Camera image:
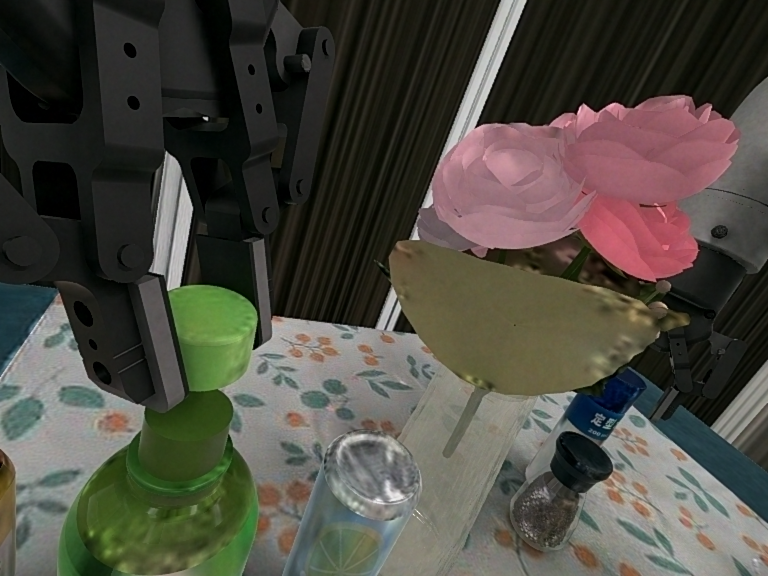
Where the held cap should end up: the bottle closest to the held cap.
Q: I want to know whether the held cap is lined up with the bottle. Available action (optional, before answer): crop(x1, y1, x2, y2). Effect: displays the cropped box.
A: crop(70, 250, 310, 490)
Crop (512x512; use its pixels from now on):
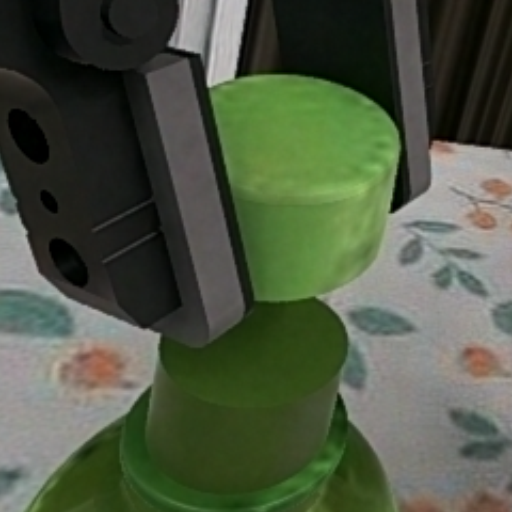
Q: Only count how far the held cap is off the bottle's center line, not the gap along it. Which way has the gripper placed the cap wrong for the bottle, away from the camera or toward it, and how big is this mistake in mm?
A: Away from the camera, 2.6 mm.
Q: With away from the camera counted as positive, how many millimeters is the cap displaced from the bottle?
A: 2.6 mm
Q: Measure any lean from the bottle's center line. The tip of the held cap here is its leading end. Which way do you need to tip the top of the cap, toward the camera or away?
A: away
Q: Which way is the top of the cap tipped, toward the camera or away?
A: toward
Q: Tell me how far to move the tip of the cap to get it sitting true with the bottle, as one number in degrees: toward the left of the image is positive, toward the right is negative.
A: 3°
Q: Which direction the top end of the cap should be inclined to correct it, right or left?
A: It should be inclined to the right.
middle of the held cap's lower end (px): (279, 228)
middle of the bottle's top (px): (258, 340)
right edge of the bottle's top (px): (349, 346)
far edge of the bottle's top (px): (269, 283)
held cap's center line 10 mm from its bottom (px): (286, 174)
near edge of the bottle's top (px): (244, 408)
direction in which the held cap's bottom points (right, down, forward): [-0.31, 0.84, 0.46]
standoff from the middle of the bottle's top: 19.1 mm
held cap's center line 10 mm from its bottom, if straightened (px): (290, 170)
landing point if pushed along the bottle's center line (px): (259, 328)
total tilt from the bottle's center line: 6°
